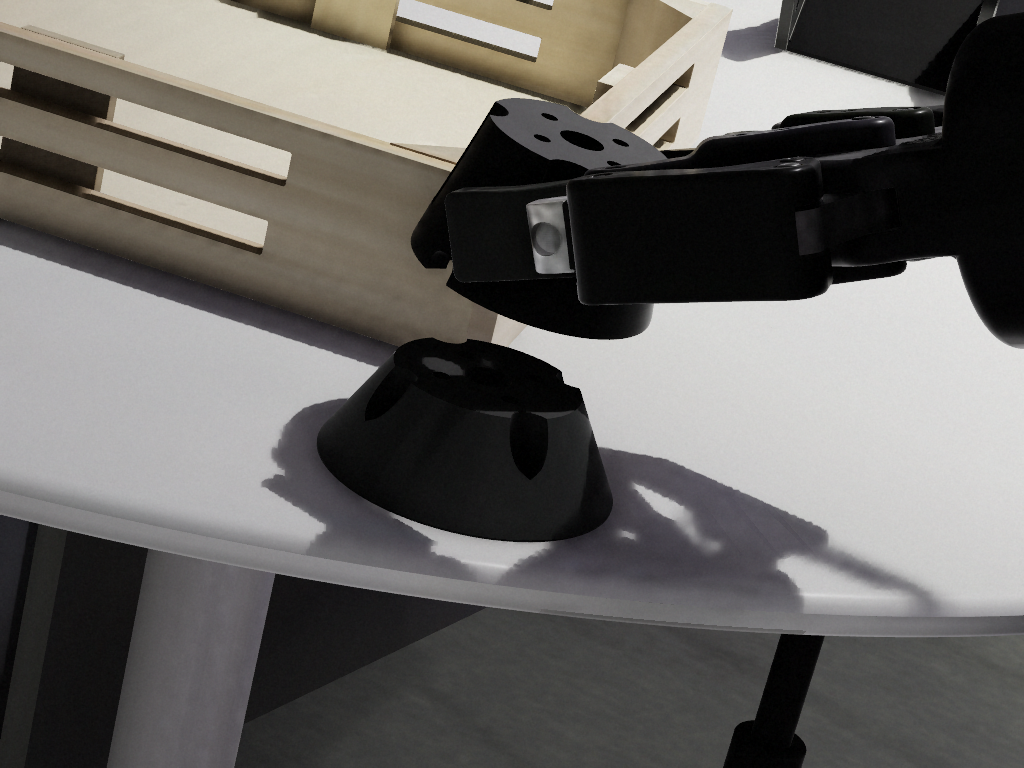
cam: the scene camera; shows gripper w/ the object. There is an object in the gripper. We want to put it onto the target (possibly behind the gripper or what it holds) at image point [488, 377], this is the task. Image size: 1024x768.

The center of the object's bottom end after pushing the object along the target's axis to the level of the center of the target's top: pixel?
[512, 354]

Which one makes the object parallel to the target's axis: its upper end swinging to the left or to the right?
left

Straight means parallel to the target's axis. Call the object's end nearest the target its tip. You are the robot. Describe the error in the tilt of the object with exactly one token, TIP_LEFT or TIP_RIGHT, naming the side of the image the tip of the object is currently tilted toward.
TIP_LEFT

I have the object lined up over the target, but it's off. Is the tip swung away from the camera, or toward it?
Away from the camera.

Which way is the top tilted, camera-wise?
Toward the camera.

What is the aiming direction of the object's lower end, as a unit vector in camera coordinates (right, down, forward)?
[-0.32, 0.86, 0.39]

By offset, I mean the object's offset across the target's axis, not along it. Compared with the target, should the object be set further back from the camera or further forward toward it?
Further forward

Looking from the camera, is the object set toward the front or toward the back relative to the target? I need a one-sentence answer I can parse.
It is set toward the back.

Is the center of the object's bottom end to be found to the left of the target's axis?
no

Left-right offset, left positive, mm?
-4 mm

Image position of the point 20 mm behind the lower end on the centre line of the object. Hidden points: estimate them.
[558, 205]

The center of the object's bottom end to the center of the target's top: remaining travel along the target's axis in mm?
21 mm

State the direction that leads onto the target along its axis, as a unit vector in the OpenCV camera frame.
[-0.23, 0.90, 0.36]
